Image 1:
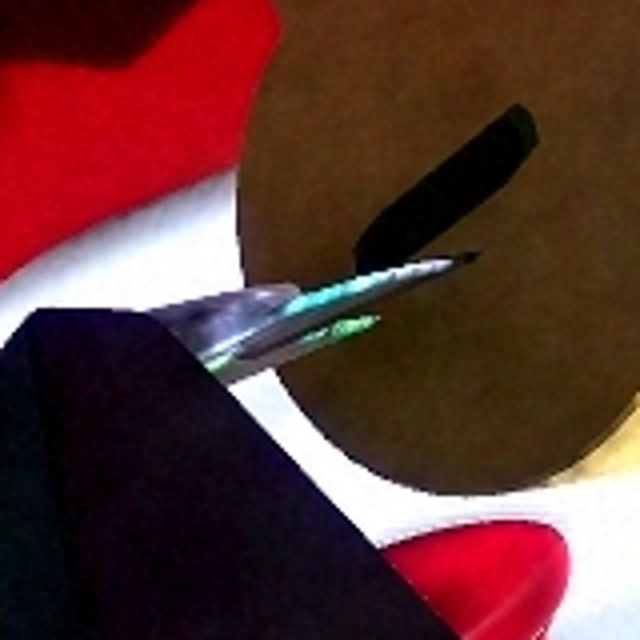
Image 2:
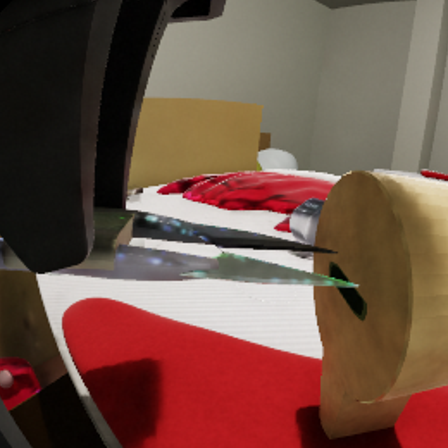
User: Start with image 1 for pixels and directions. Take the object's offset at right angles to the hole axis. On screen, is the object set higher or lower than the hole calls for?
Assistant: lower
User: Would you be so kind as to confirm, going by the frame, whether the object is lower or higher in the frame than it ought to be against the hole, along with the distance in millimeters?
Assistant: Lower, 8.0 mm
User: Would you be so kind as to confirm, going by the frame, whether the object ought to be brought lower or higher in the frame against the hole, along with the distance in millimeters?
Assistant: Higher, 8.0 mm
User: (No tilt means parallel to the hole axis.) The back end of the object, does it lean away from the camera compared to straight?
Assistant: No
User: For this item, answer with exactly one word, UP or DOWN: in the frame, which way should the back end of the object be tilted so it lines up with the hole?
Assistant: UP
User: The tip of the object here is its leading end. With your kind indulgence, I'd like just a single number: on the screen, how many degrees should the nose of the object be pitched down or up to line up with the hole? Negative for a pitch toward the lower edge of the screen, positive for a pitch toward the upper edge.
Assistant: -11°
